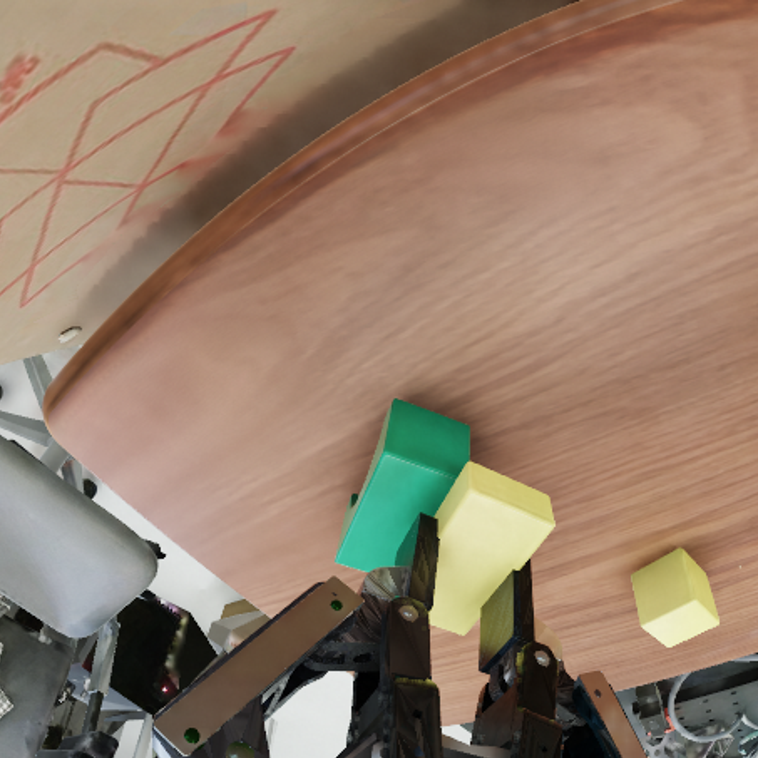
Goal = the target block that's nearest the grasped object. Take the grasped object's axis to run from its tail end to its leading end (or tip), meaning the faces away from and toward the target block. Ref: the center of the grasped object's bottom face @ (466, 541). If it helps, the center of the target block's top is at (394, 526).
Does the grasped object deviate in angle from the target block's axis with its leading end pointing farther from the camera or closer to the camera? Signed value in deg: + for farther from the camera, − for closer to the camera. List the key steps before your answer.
If it were straight, the grasped object would be seen about 49° from end-on
It's seen about 43° from end-on
Its tail end leans 49 - 43 = 6° closer to the camera, so its leading end points farther from the camera
=> 6
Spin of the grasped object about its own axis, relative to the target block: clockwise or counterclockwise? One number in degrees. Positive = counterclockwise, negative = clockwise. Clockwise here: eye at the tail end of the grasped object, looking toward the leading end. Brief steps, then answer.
Across its leading end, its midline runs from (427, 526) to (503, 556)
Matched to the target block, that would run from (426, 526) to (504, 555)
So it's rolled about 1° clockwise
=> -1
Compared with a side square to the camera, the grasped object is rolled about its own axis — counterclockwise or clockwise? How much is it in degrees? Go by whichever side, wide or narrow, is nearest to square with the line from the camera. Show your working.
Across its leading end, its midline runs from (427, 526) to (503, 556)
Square to the camera, that would run from (423, 539) to (509, 543)
So it's rolled about 25° clockwise
=> Clockwise, 25°
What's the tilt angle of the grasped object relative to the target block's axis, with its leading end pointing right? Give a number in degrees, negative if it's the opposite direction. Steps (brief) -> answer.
Leading end at (466, 541)
10 mm back along its center line: (465, 562)
If it were straight, that would be at (465, 564)
The difference has a component of 0.9 px left
At about 3.09 px/mm, that's 0.9 / 3.09 = 0.3 mm
Its tail end leans asin(0.3 / 10) = 2° that way, so its leading end points right
=> 2
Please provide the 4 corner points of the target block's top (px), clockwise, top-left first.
(383, 451), (471, 482), (403, 584), (331, 562)
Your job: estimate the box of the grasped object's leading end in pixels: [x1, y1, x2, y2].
[393, 458, 550, 606]
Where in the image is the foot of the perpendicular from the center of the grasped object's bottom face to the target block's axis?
(393, 538)
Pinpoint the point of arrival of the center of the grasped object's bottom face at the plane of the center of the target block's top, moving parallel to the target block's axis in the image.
(466, 529)
